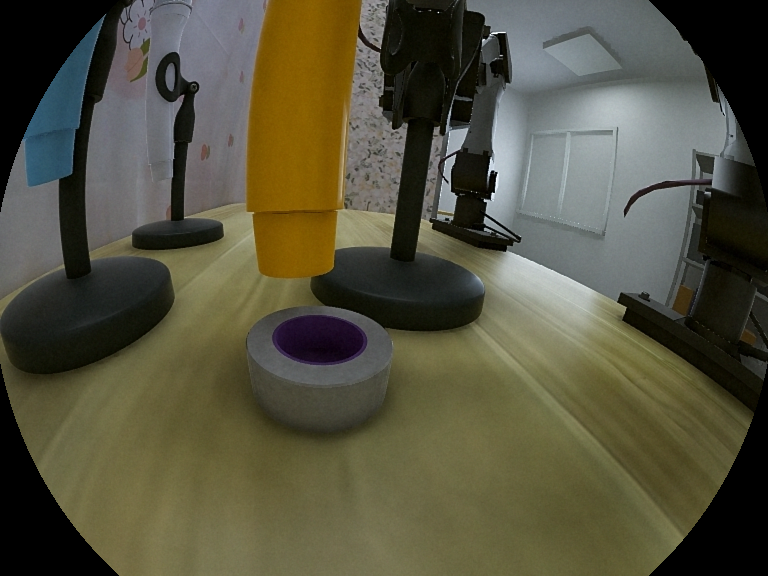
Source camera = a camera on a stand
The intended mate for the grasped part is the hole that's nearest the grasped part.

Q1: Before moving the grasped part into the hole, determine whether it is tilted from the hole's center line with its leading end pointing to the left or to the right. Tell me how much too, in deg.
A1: 4.7° right
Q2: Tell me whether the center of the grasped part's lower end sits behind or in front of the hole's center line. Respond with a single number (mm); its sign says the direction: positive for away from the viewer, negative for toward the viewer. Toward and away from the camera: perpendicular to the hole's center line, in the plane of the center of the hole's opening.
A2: 13
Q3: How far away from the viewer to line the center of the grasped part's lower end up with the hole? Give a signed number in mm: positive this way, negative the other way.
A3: -13
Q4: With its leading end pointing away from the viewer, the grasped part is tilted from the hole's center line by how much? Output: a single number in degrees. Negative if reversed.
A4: -3.6
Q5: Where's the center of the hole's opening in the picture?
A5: (319, 336)
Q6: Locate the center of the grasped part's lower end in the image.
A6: (296, 268)
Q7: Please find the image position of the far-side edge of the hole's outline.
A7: (318, 316)
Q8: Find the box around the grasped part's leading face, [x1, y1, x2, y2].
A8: [258, 261, 333, 279]
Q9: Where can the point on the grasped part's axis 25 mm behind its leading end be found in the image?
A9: (295, 189)
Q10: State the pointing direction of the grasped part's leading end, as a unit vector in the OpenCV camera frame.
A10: [-0.04, 0.95, 0.30]
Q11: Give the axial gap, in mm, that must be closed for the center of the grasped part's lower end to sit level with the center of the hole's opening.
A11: 17 mm
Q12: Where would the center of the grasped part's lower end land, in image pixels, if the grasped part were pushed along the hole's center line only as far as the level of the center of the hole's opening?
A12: (295, 315)
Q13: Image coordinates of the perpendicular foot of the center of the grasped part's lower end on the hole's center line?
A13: (322, 284)
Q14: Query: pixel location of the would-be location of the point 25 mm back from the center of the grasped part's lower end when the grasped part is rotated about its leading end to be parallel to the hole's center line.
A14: (301, 189)
